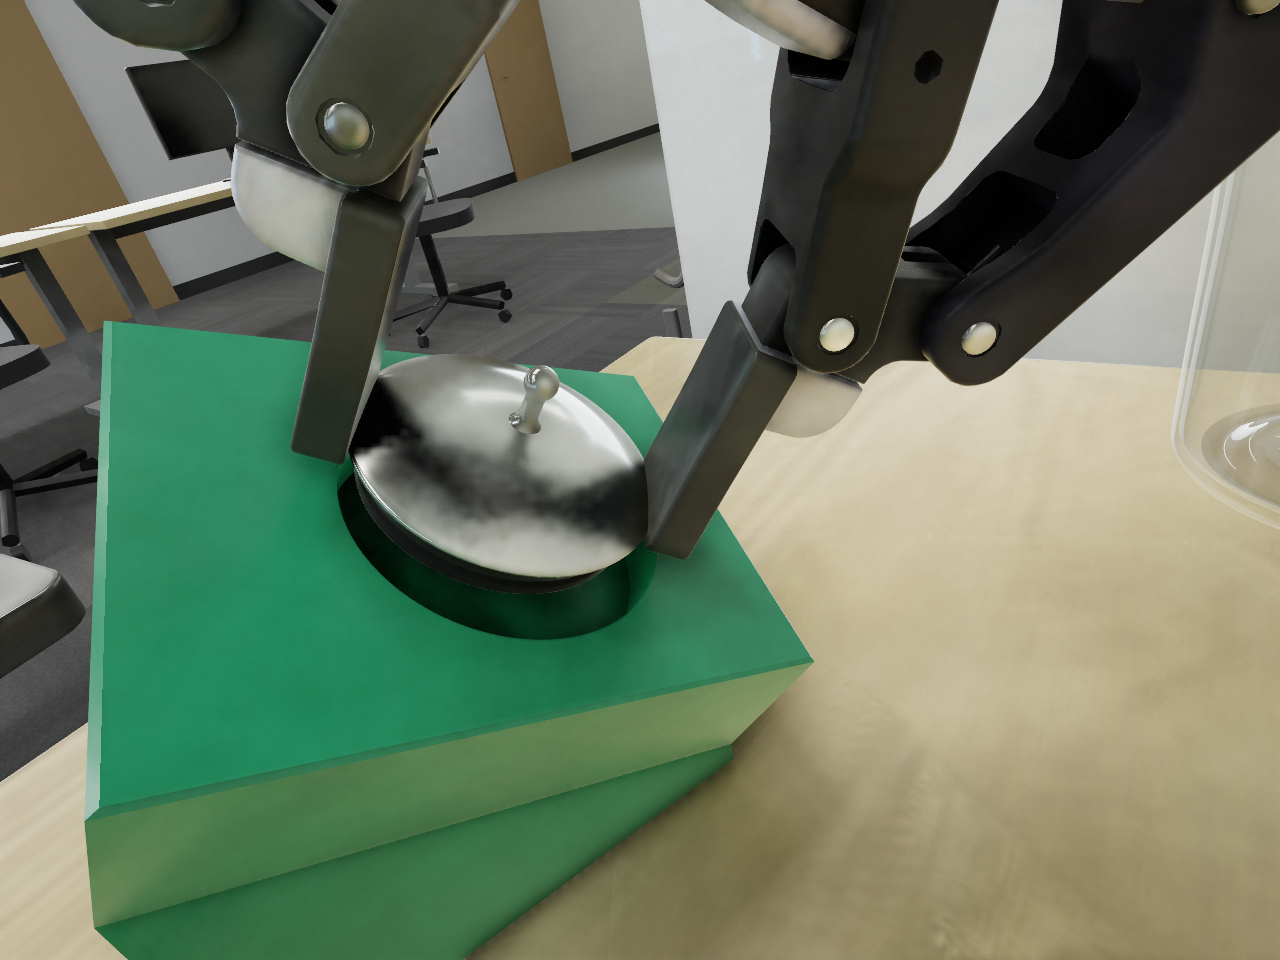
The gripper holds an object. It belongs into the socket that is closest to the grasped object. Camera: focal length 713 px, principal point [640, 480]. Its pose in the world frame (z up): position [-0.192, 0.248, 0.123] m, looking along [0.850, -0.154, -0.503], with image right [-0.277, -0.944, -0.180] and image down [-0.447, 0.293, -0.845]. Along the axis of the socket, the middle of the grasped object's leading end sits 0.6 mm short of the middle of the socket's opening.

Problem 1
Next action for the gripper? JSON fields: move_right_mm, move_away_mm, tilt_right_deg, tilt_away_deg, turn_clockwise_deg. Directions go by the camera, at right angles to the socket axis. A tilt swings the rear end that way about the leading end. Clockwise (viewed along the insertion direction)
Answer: {"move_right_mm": 2.9, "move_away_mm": -2.0, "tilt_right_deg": 1, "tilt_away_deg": 0, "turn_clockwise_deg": 0}
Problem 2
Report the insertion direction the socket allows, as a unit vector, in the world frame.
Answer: [0.30, 0.51, -0.81]
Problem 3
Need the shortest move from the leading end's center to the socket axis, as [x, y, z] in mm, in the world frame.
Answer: [-2.6, -1.4, -1.8]
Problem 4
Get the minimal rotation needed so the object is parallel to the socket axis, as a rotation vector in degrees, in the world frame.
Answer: [0, 0, 0]
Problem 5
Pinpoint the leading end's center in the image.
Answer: [499, 484]
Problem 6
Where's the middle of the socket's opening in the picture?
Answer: [510, 501]
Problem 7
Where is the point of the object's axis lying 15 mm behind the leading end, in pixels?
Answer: [527, 417]
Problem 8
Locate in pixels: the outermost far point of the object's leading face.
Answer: [531, 414]
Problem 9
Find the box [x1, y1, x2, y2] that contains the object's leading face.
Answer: [353, 396, 624, 595]
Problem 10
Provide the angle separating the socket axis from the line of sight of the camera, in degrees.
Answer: 48.1
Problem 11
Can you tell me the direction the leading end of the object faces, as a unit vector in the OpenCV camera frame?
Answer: [-0.41, 0.70, 0.58]
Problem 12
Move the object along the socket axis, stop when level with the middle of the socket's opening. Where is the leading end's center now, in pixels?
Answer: [497, 487]
